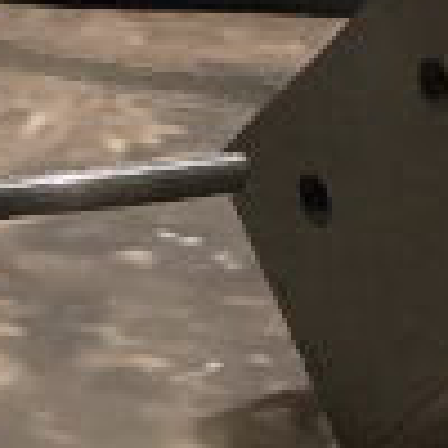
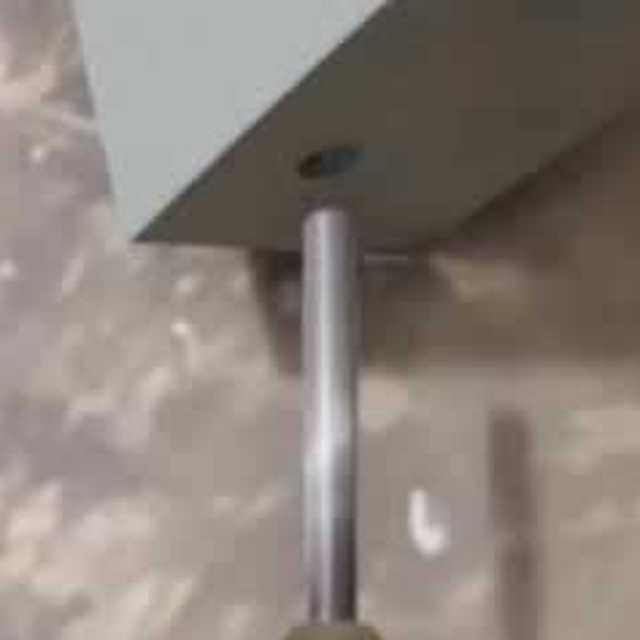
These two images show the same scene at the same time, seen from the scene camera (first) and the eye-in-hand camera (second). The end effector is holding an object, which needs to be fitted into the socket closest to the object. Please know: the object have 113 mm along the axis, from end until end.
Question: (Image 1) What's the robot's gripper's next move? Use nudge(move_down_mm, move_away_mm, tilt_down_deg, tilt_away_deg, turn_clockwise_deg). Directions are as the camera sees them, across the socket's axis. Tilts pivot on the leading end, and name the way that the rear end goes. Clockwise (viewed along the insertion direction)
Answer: nudge(5.2, 1.6, 10, -10, 0)
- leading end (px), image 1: [247, 171]
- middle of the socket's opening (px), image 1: [314, 199]
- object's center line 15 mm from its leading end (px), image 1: [116, 187]
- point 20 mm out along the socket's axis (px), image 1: [159, 247]
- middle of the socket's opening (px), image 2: [328, 162]
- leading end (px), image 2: [328, 214]
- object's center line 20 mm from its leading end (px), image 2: [332, 424]
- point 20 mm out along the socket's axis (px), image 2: [384, 349]
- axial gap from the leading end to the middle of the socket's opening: 7.7 mm
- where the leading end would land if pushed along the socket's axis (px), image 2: [307, 143]
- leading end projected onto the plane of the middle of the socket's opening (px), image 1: [307, 153]

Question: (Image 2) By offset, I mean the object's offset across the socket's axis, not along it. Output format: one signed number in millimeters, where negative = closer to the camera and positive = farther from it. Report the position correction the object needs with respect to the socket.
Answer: 5.2

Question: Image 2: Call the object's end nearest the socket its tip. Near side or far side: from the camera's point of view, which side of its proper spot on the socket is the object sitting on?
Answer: Near side

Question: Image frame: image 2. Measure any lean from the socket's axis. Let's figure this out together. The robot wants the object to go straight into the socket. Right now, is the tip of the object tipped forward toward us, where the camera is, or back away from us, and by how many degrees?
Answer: Back away from us, 3 degrees.

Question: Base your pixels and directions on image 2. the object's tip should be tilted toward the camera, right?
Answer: yes

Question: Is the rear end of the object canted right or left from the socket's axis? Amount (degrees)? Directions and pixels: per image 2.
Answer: 14° left

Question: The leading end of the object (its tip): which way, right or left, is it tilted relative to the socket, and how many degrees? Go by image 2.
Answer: Right, 14°
